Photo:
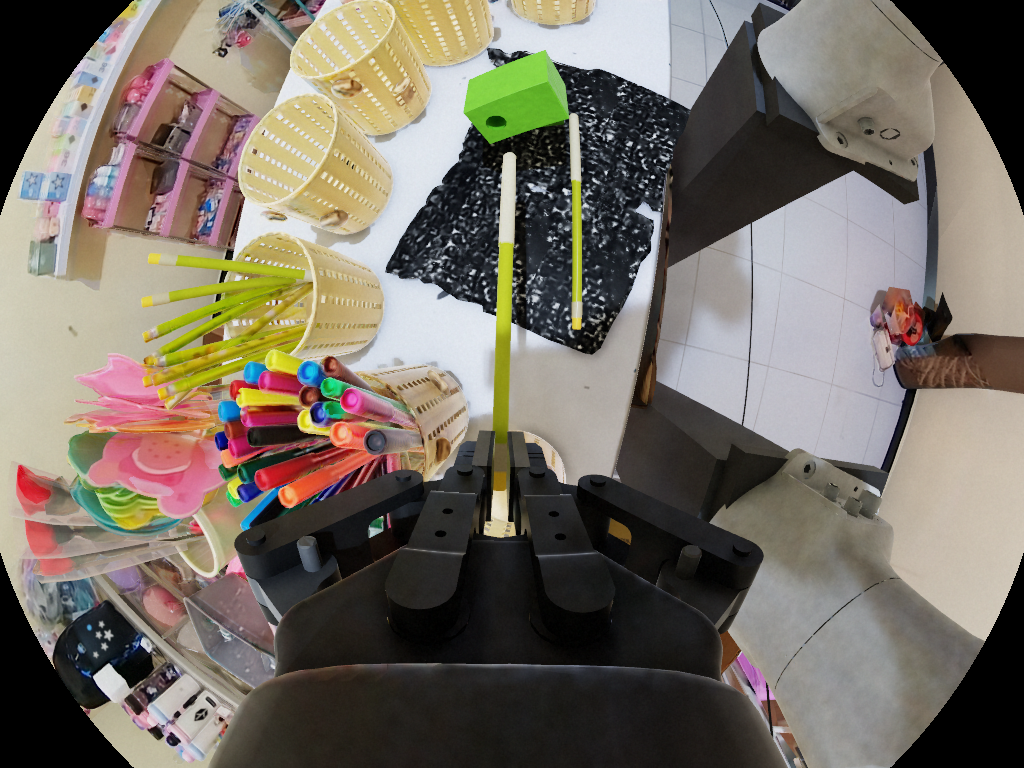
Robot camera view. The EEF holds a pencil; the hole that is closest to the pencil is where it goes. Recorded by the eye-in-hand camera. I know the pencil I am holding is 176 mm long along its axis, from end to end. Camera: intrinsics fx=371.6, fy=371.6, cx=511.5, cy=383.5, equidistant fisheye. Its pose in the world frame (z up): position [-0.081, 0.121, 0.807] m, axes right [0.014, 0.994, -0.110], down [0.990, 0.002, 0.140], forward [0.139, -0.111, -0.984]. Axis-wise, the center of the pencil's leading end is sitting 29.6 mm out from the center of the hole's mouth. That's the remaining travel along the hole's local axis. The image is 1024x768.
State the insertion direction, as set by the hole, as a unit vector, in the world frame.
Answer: [-0.95, 0.00, -0.30]
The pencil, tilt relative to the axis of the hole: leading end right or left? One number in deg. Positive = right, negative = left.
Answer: 0
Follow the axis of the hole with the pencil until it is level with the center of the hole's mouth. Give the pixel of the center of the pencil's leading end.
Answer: [510, 123]
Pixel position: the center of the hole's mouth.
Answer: [496, 123]
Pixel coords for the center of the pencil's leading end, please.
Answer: [509, 155]
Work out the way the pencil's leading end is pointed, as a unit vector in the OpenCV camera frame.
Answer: [0.02, -0.98, 0.18]
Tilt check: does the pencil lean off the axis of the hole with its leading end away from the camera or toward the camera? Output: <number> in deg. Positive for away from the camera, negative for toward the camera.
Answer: +1
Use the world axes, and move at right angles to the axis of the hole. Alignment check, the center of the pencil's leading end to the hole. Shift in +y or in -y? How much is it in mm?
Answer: 8.9 mm -y
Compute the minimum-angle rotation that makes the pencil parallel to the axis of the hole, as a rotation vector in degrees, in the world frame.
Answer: [0, 1, 0]
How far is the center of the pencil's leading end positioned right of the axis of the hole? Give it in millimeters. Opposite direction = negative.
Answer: +9.0
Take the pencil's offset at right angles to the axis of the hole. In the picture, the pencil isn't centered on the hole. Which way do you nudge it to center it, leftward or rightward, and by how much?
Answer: Leftward, 9.0 mm
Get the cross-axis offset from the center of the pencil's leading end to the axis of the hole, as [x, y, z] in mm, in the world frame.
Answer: [-0.4, -8.9, 1.1]
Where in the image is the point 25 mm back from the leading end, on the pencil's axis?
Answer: [508, 186]
